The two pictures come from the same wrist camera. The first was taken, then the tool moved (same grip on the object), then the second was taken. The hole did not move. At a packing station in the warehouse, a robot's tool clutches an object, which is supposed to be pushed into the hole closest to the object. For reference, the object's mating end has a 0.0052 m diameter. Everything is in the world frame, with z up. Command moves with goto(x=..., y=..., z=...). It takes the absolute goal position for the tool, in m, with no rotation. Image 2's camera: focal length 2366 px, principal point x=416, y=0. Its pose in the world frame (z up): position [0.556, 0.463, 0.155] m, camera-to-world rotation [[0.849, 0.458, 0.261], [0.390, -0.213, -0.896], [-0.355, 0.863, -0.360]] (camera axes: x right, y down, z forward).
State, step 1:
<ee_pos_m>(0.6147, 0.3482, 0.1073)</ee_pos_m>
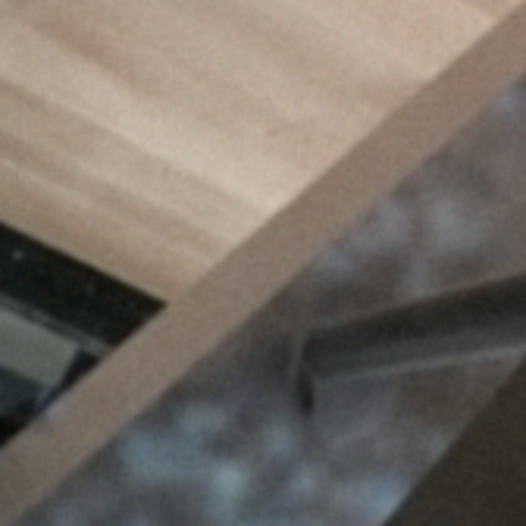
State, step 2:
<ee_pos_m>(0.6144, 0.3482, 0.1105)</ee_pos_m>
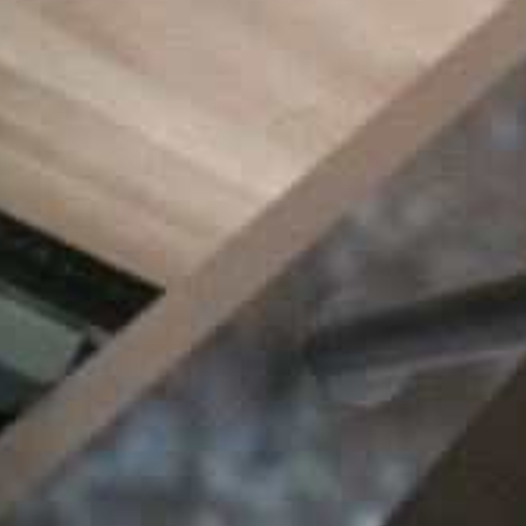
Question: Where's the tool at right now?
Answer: (0.6144, 0.3482, 0.1105)
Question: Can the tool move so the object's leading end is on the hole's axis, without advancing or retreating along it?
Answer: goto(x=0.6180, y=0.3482, z=0.1081)
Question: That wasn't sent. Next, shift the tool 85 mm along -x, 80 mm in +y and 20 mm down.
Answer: goto(x=0.5294, y=0.4282, z=0.0905)
